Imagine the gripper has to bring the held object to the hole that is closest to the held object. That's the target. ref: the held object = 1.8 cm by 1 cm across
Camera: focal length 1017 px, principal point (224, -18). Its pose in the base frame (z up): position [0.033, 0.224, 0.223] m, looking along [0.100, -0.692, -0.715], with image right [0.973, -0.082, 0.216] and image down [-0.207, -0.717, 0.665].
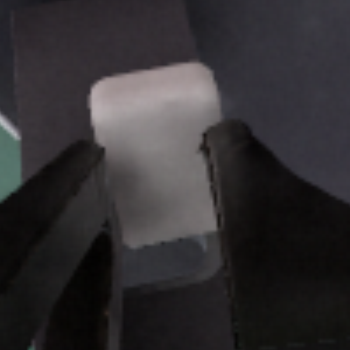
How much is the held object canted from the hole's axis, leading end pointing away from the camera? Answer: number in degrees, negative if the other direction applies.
-18
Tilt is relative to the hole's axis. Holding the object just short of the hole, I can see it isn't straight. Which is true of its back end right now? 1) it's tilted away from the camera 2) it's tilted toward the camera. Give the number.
1
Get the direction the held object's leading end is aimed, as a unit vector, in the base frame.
[-0.04, -0.95, 0.31]
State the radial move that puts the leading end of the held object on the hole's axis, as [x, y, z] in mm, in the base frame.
[-6.9, 0.0, 0.1]
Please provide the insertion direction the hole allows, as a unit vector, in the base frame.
[0.00, -1.00, 0.00]
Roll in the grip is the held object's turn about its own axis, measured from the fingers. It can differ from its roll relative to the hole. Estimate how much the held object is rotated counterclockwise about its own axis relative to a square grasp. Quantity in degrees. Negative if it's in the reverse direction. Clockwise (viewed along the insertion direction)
7
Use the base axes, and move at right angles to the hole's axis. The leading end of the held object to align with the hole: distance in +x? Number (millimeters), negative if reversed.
-6.9
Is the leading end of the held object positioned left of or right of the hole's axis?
right
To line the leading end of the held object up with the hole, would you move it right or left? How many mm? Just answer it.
left, 6.9 mm
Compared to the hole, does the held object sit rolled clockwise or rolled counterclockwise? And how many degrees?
counterclockwise, 1 deg
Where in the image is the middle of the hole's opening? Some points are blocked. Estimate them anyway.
(132, 245)
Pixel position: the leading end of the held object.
(175, 226)
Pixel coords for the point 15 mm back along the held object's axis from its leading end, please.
(161, 144)
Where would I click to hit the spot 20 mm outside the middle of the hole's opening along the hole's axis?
(112, 167)
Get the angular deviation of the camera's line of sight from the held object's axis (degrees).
52 deg
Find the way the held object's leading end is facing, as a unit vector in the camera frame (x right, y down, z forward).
[0.11, 0.90, 0.43]
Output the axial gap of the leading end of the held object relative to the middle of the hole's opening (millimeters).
2.3 mm
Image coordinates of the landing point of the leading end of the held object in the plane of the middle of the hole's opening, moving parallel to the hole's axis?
(176, 234)
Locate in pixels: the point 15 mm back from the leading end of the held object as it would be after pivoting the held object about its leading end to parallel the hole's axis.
(162, 167)
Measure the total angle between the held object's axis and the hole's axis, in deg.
18 deg
